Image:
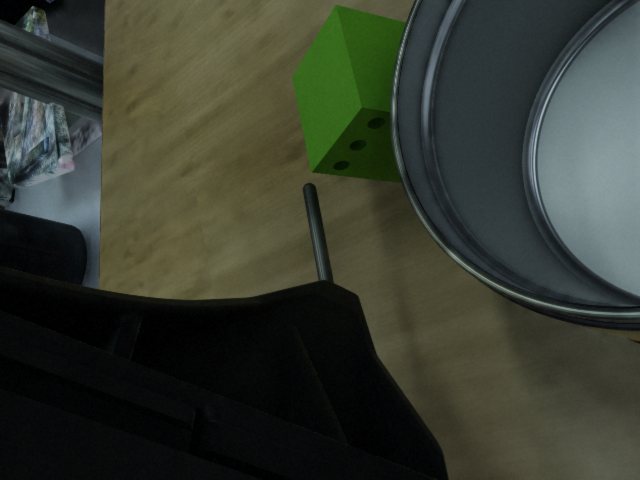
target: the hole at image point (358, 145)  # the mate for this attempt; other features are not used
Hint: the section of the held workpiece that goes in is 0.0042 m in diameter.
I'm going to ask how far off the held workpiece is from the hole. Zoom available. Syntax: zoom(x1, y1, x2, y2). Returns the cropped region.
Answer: zoom(220, 90, 430, 300)
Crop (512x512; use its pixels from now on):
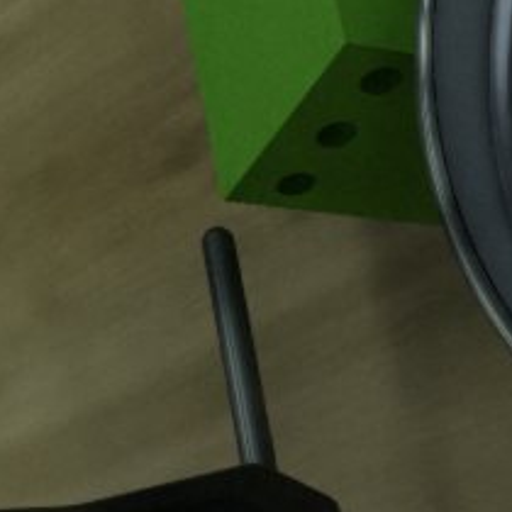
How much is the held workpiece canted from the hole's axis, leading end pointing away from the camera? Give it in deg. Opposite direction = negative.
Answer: -0.5
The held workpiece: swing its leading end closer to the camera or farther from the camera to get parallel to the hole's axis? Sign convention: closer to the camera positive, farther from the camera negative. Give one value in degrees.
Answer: -0.5
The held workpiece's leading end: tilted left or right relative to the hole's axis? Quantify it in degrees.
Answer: 0.6° right
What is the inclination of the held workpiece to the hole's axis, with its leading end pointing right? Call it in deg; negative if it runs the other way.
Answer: 0.6
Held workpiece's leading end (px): (216, 233)
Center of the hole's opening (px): (336, 134)
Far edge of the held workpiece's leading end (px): (218, 241)
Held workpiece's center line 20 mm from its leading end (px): (241, 372)
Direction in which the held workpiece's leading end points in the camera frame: [-0.16, -0.89, 0.43]
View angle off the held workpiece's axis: 59.6°
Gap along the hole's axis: 10.7 mm
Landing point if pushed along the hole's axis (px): (202, 164)
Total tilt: 0.7°
